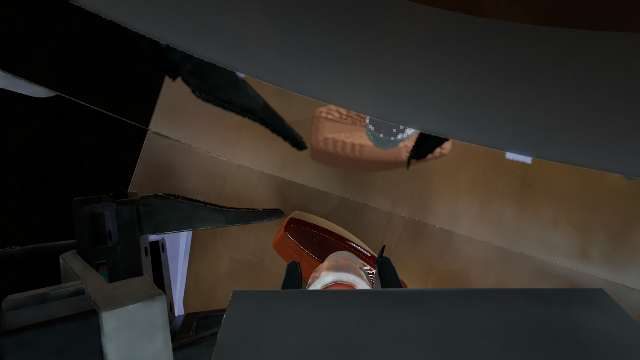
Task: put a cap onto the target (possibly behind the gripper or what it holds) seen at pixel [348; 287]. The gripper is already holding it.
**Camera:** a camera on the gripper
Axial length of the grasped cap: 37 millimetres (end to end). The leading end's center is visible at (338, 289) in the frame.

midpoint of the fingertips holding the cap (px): (338, 267)
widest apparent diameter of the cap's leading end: 62 px
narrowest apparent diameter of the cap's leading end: 60 px
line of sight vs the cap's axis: 9.9°
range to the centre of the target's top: 16.2 cm
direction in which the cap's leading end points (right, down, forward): [0.03, 0.09, 1.00]
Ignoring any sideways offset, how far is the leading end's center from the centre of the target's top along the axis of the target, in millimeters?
Can't tell exactly when looking along the axis: probably 0 to 17 mm. A look from the side would help.
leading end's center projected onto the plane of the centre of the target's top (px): (337, 288)
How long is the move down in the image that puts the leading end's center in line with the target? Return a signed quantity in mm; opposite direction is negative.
0
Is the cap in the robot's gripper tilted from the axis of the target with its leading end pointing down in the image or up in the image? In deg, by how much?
3.3° down
